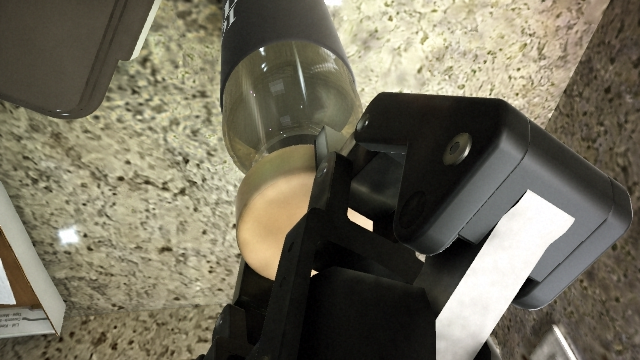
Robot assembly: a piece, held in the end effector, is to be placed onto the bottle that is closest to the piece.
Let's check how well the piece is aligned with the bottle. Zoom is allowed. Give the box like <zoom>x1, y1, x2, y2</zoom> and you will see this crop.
<zoom>150, 100, 380, 330</zoom>
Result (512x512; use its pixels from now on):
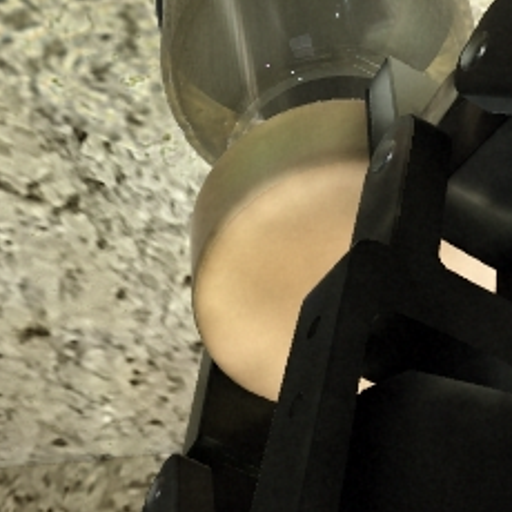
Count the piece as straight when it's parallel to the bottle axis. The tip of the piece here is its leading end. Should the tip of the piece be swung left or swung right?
It should be swung right.
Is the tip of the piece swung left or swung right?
It's swung left.
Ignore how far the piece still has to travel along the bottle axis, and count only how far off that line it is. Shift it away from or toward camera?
Away
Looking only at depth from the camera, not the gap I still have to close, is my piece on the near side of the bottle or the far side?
It's on the near side.
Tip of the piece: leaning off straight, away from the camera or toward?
Away
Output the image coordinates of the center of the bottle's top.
(336, 155)
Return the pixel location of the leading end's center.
(334, 224)
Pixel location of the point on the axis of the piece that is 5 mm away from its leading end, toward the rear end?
(338, 240)
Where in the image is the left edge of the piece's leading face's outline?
(192, 254)
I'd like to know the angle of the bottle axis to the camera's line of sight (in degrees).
42°
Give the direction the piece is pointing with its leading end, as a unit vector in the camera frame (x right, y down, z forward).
[-0.19, -0.50, 0.84]
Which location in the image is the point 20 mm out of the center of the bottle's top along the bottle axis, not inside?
(349, 229)
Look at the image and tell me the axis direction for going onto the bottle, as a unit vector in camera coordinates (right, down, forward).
[-0.15, -0.67, 0.73]
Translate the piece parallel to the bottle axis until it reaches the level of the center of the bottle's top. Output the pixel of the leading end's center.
(322, 153)
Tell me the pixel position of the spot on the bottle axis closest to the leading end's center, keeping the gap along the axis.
(348, 226)
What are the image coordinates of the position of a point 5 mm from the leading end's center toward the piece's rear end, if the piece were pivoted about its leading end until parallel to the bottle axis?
(337, 245)
